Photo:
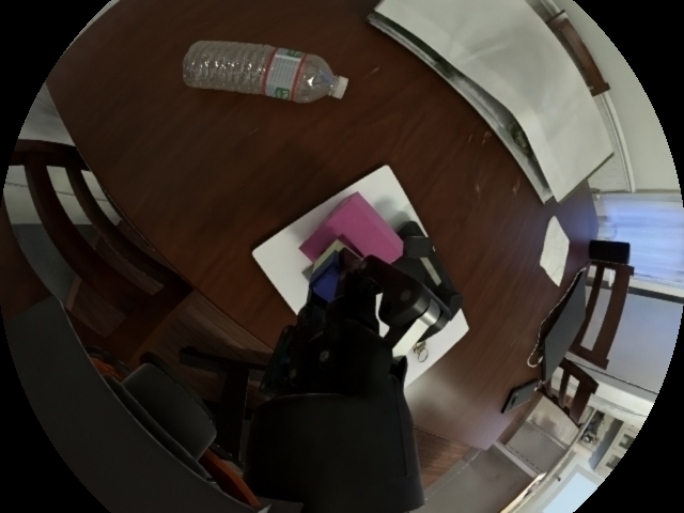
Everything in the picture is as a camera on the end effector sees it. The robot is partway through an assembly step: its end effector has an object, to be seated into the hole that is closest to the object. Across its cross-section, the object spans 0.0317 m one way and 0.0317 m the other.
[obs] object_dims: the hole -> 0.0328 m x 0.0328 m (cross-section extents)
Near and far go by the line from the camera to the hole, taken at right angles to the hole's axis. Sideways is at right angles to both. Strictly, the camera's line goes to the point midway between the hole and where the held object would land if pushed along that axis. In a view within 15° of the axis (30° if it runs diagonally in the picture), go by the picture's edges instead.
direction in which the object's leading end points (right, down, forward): [0.06, -0.49, 0.87]

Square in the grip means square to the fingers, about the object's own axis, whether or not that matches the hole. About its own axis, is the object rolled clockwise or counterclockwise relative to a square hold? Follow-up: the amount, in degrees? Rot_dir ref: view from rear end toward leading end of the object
counterclockwise, 3 degrees

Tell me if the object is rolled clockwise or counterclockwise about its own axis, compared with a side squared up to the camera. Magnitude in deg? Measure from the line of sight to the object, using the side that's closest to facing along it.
clockwise, 33 degrees
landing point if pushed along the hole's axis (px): (342, 255)
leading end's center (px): (339, 260)
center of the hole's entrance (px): (342, 255)
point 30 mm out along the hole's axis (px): (333, 271)

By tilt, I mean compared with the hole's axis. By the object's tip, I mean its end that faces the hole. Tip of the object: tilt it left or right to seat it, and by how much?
Right by 11°

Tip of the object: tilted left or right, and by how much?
Left by 11°
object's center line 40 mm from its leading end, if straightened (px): (325, 285)

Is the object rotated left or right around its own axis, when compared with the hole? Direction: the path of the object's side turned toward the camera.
left
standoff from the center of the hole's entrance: 10.2 mm
